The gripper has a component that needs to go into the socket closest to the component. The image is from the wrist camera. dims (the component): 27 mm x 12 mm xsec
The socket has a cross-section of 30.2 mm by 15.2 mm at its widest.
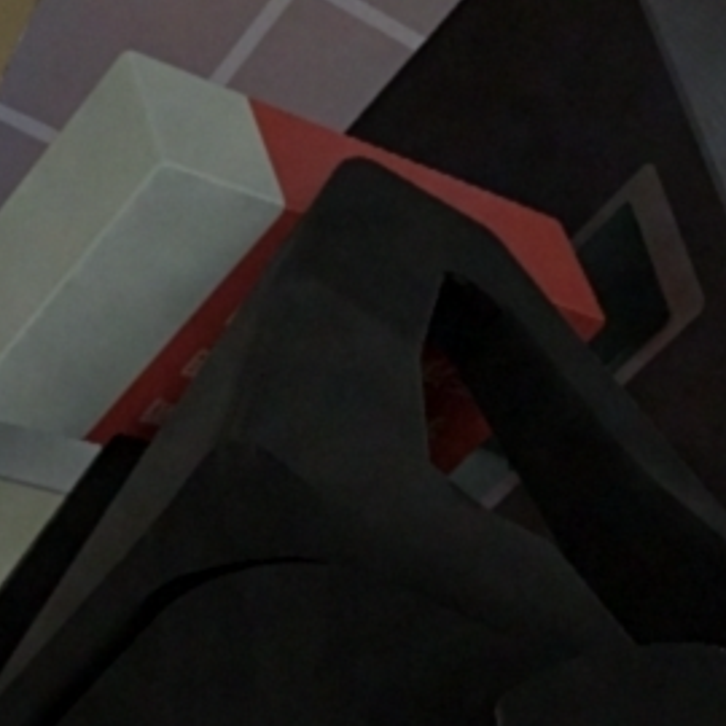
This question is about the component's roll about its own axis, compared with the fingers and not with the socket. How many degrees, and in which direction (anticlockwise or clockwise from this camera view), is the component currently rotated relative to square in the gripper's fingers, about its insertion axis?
2°, clockwise
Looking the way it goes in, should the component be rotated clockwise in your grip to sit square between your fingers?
No
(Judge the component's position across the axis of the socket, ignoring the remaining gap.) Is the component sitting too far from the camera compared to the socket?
Yes
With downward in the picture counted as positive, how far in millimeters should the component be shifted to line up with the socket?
-1.9 mm
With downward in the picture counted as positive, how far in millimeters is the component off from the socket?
+1.9 mm
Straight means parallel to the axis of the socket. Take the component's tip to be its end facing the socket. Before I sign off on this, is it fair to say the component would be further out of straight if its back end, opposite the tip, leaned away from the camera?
No
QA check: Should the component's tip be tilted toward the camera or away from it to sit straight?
The tip should be tilted 9° toward the camera.
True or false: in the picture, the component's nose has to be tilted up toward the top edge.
False
